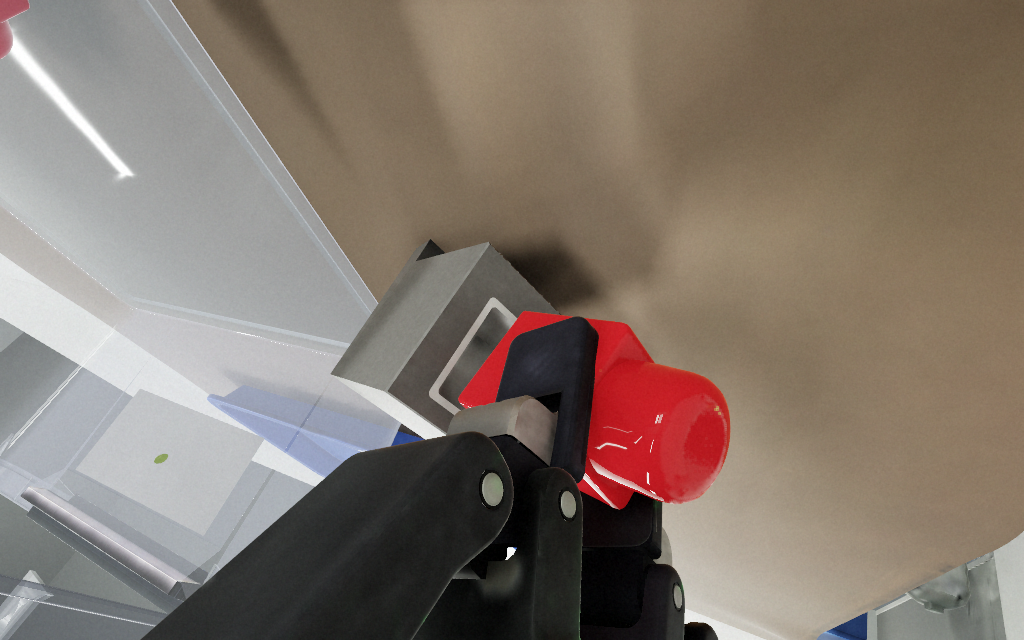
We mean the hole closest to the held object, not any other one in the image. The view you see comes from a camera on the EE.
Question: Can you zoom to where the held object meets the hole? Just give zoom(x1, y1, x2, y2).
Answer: zoom(350, 210, 780, 640)
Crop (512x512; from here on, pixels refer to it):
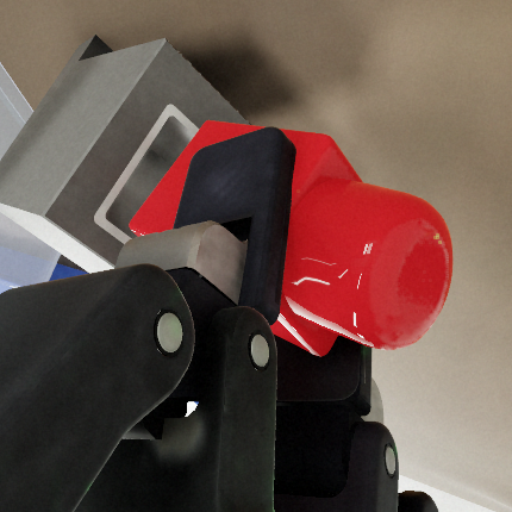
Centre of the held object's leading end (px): [207, 210]
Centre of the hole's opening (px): [180, 198]
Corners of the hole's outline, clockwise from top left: [171, 113], [246, 183], [190, 282], [103, 217]
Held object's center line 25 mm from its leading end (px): [281, 234]
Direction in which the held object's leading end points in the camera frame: [-0.60, -0.09, 0.80]
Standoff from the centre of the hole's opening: 18 mm
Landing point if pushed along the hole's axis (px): [168, 203]
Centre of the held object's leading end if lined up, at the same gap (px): [220, 205]
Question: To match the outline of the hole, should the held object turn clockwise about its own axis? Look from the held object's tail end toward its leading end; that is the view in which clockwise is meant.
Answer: No
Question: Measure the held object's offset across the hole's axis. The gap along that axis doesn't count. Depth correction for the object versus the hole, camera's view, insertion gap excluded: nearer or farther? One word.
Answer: farther
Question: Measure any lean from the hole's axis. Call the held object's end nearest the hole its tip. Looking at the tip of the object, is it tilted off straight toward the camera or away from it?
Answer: Toward
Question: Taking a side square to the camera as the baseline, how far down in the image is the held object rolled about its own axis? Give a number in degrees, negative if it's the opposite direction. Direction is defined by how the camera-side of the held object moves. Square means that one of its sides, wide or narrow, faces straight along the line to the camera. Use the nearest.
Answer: -23
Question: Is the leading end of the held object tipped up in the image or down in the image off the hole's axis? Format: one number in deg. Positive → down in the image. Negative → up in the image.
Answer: -5
